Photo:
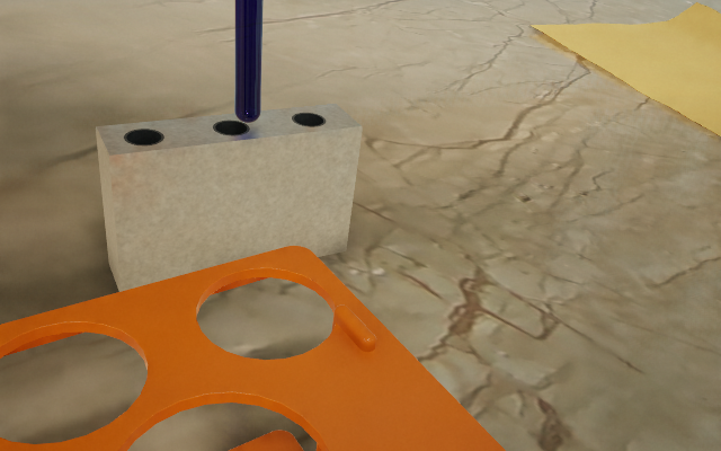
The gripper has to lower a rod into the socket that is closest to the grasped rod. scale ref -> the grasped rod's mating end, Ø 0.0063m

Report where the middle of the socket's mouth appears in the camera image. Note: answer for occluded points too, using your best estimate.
[231, 127]
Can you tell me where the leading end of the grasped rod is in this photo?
[247, 121]
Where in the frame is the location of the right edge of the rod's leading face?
[259, 122]
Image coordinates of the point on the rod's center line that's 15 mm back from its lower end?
[248, 63]
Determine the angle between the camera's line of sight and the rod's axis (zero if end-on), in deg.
65
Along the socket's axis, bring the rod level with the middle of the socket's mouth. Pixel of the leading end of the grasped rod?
[247, 125]
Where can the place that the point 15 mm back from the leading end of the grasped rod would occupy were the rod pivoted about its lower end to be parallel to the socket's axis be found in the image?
[249, 62]
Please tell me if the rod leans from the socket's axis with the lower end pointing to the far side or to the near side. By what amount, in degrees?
1° to the far side
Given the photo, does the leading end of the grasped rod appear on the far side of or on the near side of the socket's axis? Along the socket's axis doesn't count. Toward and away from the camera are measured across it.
far side
